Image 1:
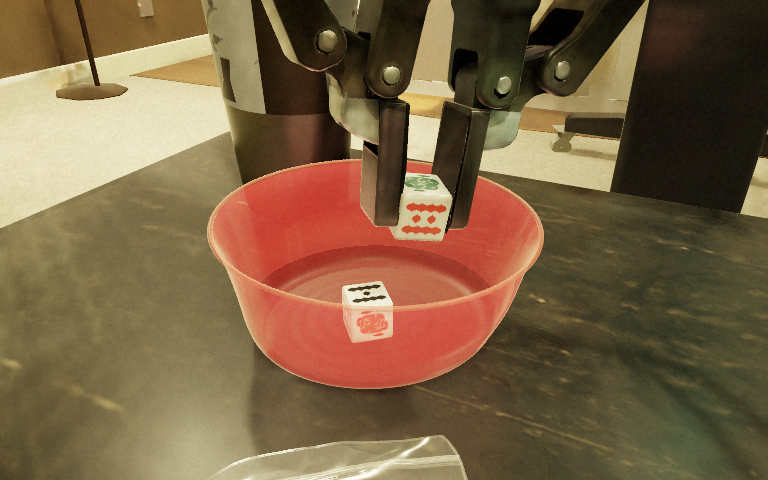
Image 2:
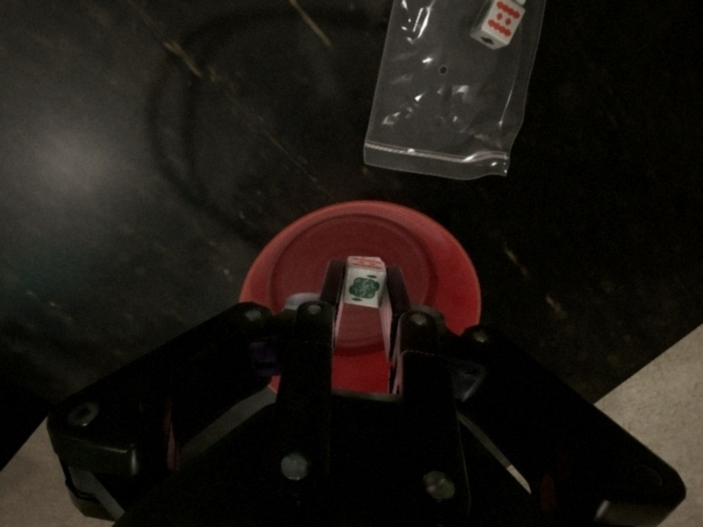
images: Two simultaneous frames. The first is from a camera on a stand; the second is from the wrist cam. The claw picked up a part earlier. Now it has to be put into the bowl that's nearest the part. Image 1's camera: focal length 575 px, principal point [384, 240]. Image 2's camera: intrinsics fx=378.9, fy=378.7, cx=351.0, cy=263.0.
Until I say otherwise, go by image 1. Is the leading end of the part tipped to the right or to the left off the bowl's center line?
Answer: left
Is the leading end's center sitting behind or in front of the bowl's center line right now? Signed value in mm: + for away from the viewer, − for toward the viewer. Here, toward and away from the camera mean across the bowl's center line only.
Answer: -26
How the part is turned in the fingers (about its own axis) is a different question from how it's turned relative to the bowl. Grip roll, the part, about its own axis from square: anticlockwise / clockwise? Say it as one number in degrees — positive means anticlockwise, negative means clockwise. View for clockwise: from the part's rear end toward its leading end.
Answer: -1
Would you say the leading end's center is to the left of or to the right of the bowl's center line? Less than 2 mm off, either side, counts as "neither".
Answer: right
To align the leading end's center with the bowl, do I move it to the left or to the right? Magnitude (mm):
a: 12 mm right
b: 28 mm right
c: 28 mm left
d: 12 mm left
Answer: d
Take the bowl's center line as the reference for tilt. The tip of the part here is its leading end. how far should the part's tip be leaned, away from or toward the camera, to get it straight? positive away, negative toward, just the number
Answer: -2°
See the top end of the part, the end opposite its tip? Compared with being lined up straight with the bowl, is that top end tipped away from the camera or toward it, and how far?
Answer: Toward the camera, 2 degrees.
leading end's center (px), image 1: [411, 228]
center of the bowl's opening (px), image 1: [376, 214]
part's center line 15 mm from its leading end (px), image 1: [421, 186]
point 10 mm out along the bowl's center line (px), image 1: [377, 189]
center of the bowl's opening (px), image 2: [362, 322]
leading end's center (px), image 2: [363, 275]
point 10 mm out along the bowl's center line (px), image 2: [365, 333]
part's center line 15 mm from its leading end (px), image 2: [364, 286]
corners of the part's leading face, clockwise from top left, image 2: [348, 255], [384, 259], [379, 294], [343, 290]
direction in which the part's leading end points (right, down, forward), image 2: [0.02, -0.28, 0.96]
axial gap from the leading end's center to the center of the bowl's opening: 8 mm
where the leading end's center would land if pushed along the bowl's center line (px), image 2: [361, 268]
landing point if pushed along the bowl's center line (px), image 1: [410, 250]
